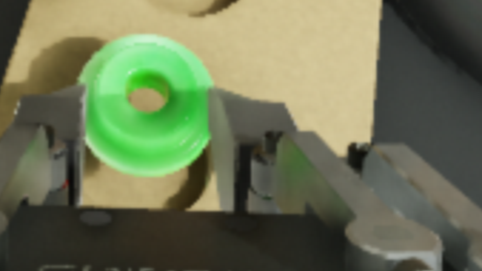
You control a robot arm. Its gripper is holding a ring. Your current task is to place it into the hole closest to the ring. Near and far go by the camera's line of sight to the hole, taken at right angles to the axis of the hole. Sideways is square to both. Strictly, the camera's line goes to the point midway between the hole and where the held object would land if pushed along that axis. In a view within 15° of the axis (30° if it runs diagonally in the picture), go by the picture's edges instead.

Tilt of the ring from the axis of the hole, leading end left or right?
Right
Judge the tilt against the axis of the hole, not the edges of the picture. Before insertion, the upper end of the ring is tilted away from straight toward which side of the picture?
Left
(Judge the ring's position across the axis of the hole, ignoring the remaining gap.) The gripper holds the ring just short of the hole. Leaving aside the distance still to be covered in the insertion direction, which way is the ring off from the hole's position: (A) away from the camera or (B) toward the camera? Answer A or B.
A
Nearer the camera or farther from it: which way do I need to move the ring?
Nearer the camera.
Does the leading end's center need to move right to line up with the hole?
Yes
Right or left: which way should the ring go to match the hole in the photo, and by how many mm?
Right, 2.4 mm
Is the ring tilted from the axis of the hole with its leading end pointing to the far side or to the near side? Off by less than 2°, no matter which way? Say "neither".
Far side
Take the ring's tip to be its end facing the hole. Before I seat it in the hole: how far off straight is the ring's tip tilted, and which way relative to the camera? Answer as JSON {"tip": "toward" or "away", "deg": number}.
{"tip": "away", "deg": 11}
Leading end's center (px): (145, 107)
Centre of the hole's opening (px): (139, 141)
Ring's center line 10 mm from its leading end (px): (146, 93)
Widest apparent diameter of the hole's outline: 160 px
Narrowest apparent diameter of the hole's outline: 141 px
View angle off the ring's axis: 18°
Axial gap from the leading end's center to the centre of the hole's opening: 13.1 mm
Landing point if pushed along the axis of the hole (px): (133, 130)
